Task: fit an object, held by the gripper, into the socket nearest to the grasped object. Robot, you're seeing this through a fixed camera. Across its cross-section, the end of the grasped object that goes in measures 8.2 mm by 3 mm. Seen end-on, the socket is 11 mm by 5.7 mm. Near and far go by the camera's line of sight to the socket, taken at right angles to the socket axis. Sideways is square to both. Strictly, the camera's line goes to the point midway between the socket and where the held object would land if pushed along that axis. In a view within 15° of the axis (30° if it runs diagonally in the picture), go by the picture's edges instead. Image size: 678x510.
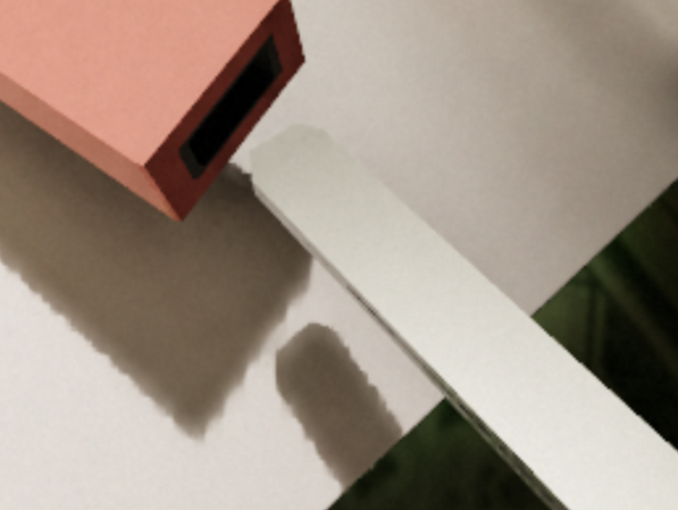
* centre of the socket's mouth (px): (233, 107)
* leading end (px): (271, 143)
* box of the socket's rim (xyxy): [187, 45, 274, 169]
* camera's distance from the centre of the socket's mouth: 8.2 cm
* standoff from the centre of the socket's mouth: 3 mm
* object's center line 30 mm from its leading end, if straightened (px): (576, 330)
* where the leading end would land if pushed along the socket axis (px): (243, 125)
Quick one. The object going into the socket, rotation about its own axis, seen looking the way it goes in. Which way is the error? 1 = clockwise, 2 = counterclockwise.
1
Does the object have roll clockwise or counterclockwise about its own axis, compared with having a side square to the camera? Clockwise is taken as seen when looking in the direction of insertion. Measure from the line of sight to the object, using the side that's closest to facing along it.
clockwise
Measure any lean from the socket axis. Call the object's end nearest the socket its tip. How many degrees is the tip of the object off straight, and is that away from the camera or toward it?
12°, away from the camera
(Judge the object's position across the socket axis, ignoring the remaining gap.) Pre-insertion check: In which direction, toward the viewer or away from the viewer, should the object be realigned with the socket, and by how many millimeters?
Toward the viewer, 4 mm
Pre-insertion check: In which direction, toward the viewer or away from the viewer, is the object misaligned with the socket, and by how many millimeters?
Away from the viewer, 4 mm
